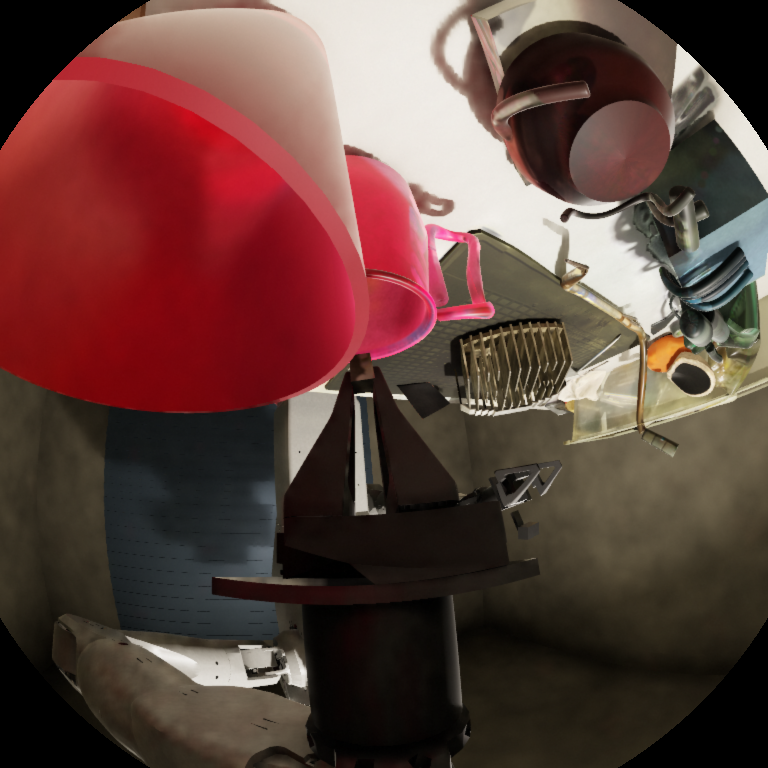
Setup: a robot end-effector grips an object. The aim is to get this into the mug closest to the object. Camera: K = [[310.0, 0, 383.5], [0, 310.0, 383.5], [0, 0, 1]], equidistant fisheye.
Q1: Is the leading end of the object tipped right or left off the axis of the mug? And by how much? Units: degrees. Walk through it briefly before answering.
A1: Leading end at [360, 361]
10 mm back along its center line: [361, 380]
If it were straight, that would be at [361, 380]
The difference has a component of 0.0 px right
At about 2.1 px/mm, that's 0.0 / 2.1 = 0.0 mm
Its back end leans asin(0.0 / 10) = 0° that way
Final answer: 0 degrees
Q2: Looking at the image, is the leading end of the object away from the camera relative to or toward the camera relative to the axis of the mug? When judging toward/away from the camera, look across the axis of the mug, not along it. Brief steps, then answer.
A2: Leading end at [360, 361], mug at [348, 327]
Gap along the axis ≈ 22.4 mm
Pushed straight in, it lands at [357, 322]
Its miss has a component of 5.1 px toward the camera
Scale that way ≈ 0.95 px/mm
Offset = 5.1 / 0.95 = 5.4 mm
Final answer: toward
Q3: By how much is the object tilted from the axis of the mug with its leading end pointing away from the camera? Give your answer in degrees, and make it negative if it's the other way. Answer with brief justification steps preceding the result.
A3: If it were straight, the object would be seen about 67° from end-on
It's seen about 62° from end-on
Its back end leans 67 - 62 = 5° toward the camera, so its leading end points away from the camera
Final answer: 5
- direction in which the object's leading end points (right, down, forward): [-0.09, -0.92, 0.39]
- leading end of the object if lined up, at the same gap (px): [350, 366]
